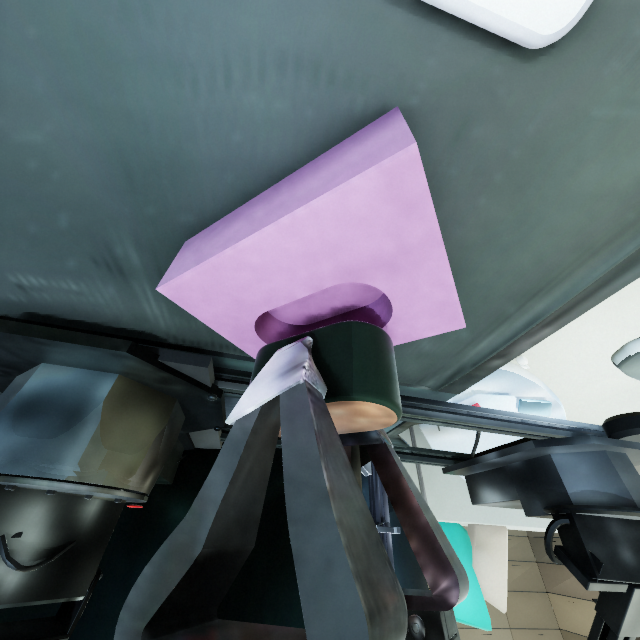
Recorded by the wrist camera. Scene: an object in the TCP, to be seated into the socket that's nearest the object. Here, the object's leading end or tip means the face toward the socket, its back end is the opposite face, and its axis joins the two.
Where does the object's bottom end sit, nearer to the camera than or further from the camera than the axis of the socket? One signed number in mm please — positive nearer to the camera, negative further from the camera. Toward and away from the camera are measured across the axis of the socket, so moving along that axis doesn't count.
-8.6

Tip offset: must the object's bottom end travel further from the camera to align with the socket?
No

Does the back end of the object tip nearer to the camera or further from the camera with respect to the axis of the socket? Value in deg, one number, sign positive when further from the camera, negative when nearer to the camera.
0.4

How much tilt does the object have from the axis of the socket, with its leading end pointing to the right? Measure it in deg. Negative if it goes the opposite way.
0.7

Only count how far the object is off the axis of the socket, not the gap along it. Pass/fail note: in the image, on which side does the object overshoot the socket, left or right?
Right

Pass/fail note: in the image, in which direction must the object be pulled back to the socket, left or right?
Left
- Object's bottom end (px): (321, 352)
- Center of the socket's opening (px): (319, 323)
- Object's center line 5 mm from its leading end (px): (320, 361)
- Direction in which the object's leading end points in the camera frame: [0.06, -0.78, 0.63]
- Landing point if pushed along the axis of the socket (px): (321, 334)
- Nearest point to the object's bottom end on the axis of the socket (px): (318, 341)
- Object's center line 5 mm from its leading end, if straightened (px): (320, 361)
